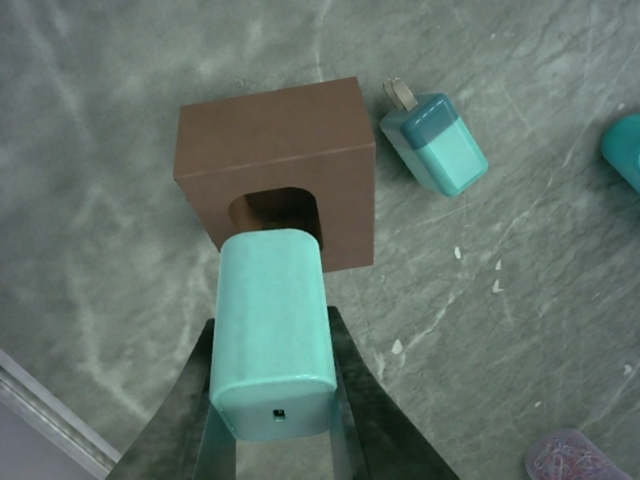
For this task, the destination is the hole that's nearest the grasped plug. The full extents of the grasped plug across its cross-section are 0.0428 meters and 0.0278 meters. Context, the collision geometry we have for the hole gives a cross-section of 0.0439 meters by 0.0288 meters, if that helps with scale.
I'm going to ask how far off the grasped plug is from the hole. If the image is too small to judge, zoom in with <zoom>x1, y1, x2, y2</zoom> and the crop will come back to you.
<zoom>50, 110, 420, 480</zoom>
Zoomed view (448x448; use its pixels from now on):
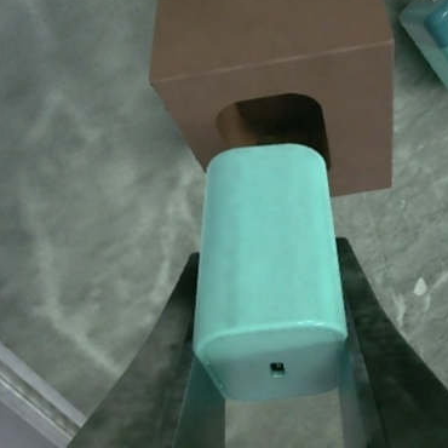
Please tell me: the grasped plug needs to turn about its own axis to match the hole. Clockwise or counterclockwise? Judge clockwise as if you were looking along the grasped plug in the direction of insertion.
Counterclockwise
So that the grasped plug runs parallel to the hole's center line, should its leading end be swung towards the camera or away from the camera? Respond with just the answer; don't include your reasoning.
Towards
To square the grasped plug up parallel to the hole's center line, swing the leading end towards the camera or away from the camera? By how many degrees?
7 degrees towards
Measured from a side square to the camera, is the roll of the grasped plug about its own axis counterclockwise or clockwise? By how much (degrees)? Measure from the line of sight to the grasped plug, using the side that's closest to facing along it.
4 degrees counterclockwise
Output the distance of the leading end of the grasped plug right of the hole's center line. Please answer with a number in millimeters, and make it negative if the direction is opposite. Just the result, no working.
-2
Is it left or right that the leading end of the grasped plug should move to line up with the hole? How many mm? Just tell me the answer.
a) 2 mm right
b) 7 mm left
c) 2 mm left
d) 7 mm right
a
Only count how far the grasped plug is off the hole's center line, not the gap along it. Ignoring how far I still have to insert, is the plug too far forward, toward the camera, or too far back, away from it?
It's too far forward.
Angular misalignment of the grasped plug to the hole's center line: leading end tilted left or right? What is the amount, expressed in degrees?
2 degrees right
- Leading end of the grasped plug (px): [270, 153]
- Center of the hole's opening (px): [278, 146]
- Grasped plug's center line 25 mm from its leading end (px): [272, 229]
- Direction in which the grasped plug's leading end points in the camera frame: [-0.10, -0.75, 0.65]
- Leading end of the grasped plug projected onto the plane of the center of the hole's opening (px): [269, 137]
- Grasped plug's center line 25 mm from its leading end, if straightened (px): [276, 235]
